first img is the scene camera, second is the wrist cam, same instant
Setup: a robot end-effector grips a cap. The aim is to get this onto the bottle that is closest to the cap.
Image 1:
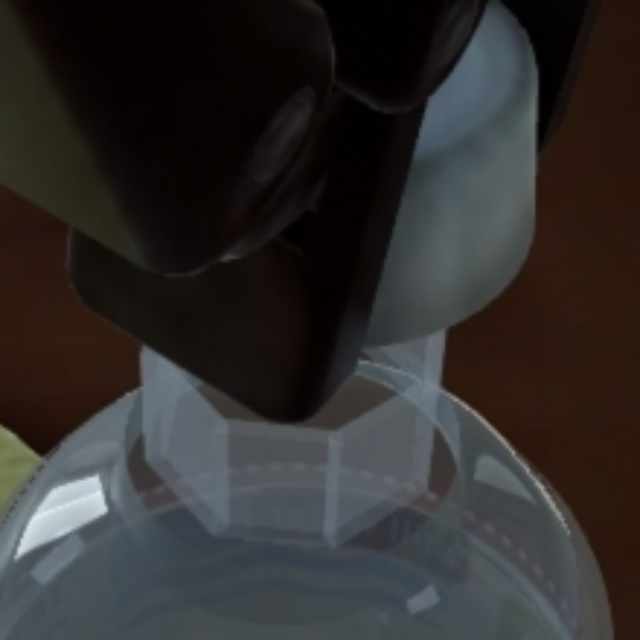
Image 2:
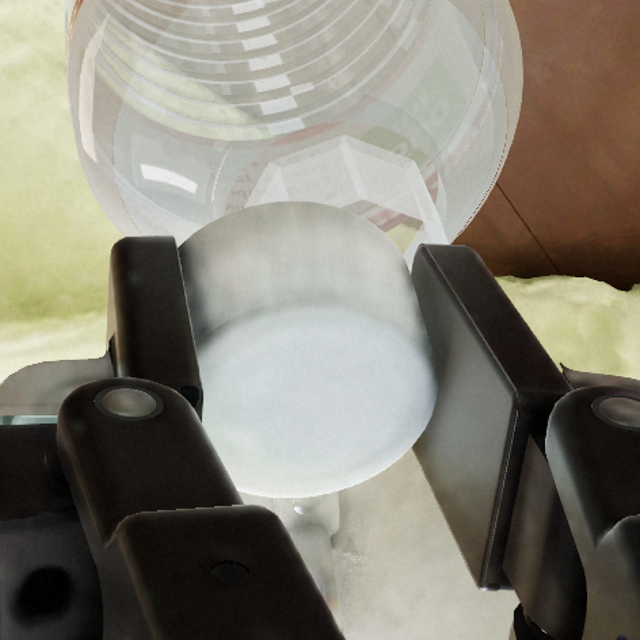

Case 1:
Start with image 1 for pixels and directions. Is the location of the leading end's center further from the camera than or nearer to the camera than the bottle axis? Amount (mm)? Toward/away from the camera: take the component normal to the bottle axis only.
8.5 mm further

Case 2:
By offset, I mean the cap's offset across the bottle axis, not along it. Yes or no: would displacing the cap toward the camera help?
Yes

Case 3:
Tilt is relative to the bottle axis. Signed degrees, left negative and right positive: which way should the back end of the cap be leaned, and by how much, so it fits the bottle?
+4°

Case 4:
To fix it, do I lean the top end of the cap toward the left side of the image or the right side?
Right side

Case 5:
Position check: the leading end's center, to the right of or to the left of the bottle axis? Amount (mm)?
3.6 mm right

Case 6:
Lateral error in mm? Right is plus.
3.6 mm

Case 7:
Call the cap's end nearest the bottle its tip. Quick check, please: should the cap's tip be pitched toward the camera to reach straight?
No
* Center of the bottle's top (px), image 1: (299, 328)
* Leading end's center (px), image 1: (349, 219)
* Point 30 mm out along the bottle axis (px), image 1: (309, 29)
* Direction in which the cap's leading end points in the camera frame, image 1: [-0.06, 0.74, 0.66]
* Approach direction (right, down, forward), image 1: [-0.14, 0.71, 0.69]
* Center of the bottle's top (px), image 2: (355, 280)
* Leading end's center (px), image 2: (280, 306)
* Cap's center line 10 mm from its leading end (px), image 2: (292, 364)
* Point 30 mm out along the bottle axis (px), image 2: (410, 445)
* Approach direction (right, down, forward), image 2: [-0.01, -0.51, 0.86]
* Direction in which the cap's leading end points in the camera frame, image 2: [-0.01, -0.58, 0.81]
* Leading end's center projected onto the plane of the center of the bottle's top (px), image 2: (275, 287)
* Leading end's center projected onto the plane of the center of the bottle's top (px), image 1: (347, 253)
